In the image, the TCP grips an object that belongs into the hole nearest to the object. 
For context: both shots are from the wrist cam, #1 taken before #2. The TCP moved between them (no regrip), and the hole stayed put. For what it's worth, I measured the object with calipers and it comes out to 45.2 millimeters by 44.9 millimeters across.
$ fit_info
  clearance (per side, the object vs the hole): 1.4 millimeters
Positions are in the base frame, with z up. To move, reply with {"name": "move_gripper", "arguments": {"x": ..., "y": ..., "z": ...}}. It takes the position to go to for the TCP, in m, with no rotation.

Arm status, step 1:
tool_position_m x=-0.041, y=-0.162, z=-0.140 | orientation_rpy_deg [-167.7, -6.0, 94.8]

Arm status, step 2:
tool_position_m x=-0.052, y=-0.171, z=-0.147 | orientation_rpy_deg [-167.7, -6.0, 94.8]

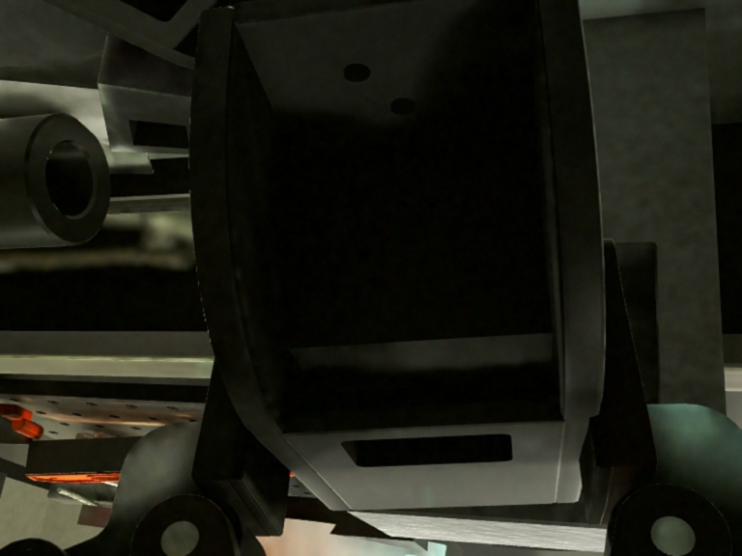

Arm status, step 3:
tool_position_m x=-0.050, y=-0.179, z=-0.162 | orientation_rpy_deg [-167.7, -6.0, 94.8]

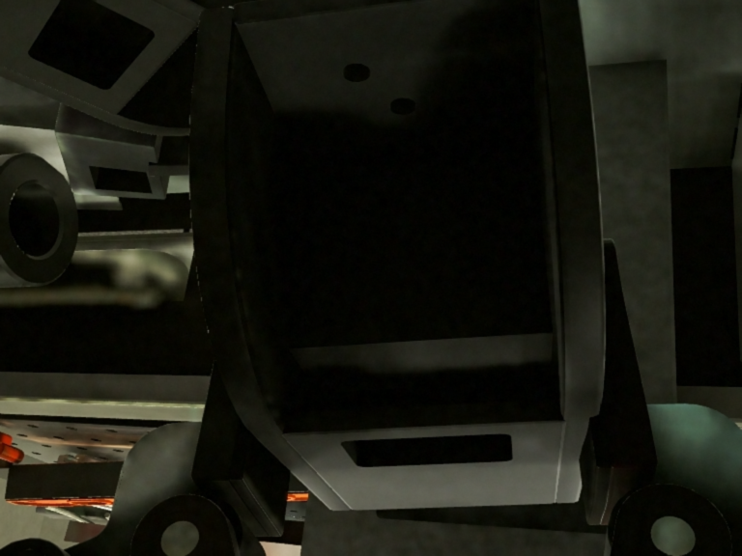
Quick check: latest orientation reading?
[-167.7, -6.0, 94.8]
